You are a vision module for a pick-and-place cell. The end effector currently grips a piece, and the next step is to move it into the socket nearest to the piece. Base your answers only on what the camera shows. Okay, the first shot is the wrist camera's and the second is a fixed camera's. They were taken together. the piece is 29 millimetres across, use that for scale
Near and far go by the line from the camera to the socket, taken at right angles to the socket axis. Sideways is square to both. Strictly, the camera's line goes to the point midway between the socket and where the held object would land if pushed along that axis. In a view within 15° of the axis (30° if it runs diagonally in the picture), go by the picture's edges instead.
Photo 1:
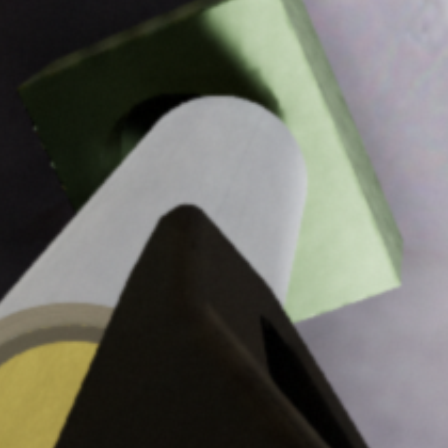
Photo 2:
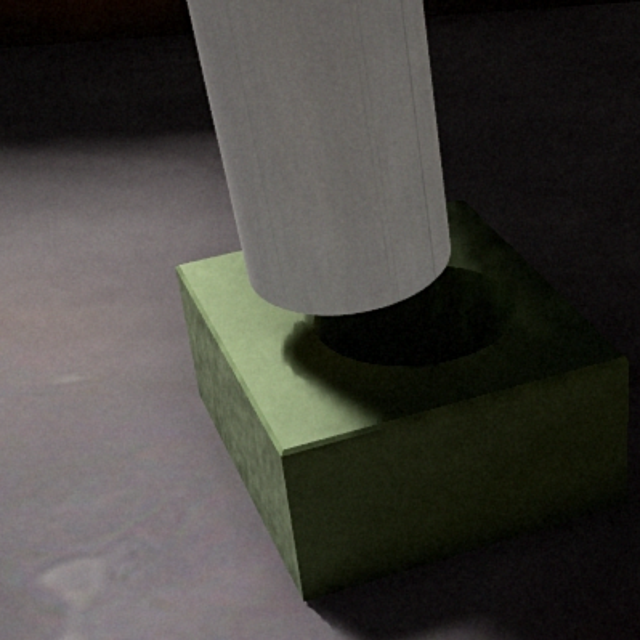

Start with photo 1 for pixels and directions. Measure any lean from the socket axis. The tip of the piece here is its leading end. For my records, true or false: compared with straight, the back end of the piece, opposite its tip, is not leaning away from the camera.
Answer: True
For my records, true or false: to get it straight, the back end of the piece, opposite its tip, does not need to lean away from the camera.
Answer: False
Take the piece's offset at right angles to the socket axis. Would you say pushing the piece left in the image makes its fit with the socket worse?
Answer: No
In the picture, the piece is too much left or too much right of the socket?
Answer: Too much right
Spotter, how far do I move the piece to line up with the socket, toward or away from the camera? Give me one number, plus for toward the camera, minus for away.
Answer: -6.3 mm
